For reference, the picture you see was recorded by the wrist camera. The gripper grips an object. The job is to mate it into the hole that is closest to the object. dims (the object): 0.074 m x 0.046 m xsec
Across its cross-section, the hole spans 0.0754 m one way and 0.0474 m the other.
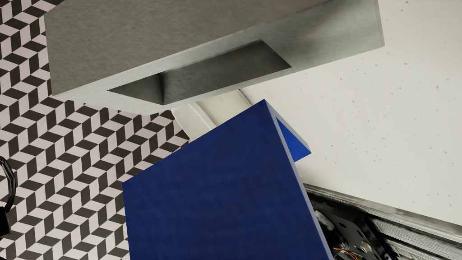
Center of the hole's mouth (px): (203, 78)
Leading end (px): (217, 162)
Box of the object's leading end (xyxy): [121, 98, 307, 209]
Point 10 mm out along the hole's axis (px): (206, 98)
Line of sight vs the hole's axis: 72.4°
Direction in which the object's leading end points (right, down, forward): [-0.25, -0.78, 0.58]
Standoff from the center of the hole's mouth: 40.4 mm
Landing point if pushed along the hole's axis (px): (203, 78)
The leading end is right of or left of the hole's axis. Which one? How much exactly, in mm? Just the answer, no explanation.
Left, 0.1 mm
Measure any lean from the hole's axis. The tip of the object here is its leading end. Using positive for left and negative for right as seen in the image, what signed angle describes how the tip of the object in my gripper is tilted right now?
4.9°
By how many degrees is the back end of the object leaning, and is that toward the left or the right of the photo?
4.9°, toward the right.
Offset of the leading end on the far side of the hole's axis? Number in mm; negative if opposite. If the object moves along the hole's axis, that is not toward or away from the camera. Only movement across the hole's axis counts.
0.1
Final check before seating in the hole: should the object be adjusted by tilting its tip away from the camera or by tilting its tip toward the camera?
It should be adjusted by tilting its tip 25.9° toward the camera.
